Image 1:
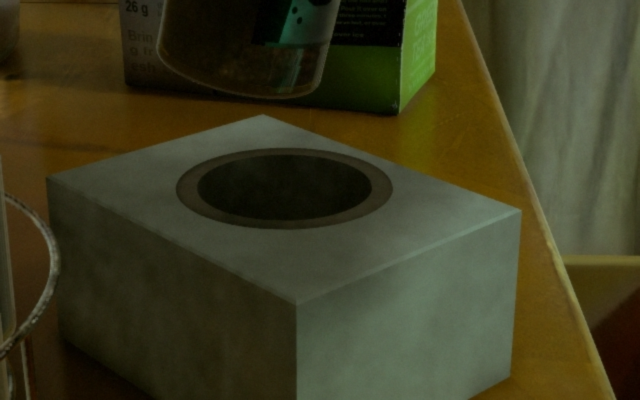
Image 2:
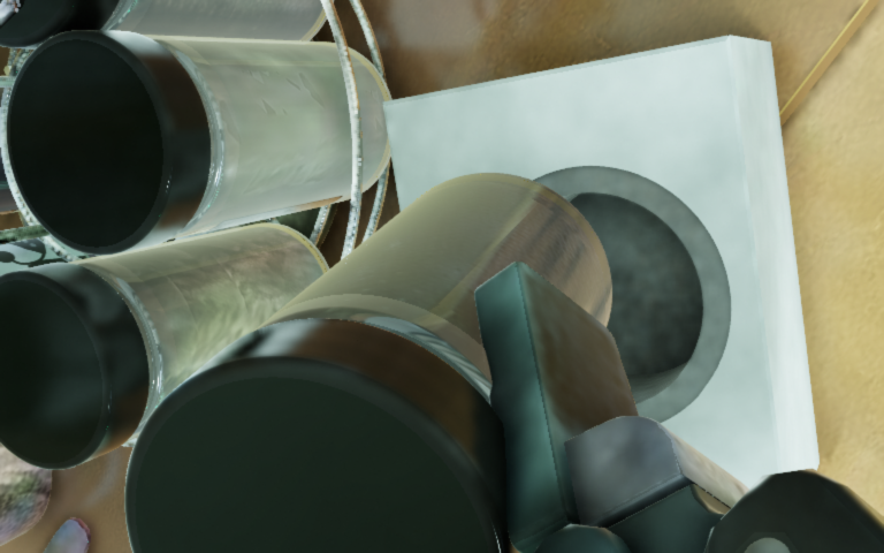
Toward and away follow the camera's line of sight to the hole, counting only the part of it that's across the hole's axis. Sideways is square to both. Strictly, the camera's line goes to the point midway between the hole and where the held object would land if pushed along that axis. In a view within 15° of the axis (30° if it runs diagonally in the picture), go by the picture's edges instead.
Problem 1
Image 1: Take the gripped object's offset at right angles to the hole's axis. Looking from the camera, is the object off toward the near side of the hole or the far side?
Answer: Far side
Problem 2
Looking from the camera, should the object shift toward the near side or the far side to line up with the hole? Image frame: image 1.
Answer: Near side
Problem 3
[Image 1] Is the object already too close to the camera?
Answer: No
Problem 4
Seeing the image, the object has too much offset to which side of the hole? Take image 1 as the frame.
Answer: The left
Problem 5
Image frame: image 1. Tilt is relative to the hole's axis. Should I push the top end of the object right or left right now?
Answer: Left
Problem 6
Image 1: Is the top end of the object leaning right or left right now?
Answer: Right
